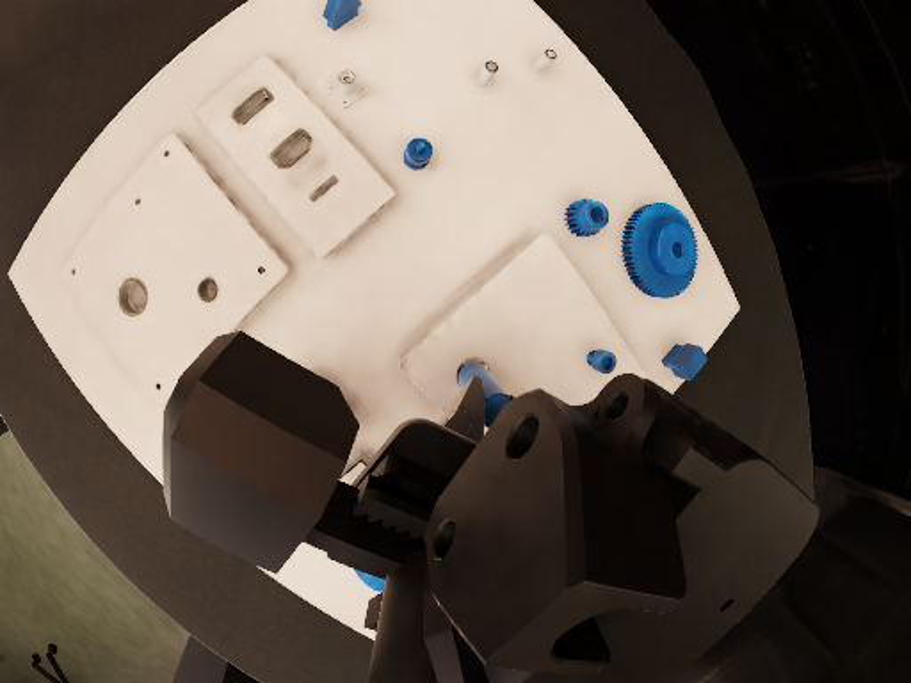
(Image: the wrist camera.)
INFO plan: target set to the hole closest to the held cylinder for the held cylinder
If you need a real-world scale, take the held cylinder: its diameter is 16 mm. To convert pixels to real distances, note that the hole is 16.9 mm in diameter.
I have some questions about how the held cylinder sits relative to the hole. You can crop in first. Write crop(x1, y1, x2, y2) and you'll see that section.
crop(390, 290, 570, 470)
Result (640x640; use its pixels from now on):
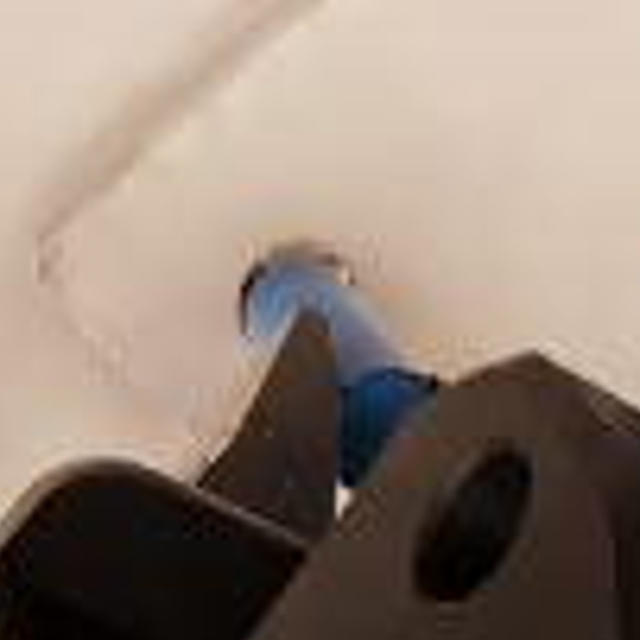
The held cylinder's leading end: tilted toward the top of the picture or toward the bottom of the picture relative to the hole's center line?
up
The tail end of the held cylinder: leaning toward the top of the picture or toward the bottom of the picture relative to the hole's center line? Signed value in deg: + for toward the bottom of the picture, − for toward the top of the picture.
+3
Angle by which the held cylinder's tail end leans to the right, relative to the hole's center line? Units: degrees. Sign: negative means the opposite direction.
-3
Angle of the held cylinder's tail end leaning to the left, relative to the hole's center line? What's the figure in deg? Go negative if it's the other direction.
+3
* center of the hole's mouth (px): (296, 303)
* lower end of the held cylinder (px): (297, 310)
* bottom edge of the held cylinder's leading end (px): (296, 361)
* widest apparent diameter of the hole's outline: 117 px
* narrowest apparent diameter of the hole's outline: 110 px
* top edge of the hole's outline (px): (296, 246)
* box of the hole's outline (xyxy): [239, 246, 352, 359]
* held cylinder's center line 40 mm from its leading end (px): (365, 408)
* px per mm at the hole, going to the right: 6.6
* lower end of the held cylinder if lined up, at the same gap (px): (298, 306)
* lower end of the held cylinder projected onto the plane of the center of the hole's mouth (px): (295, 307)
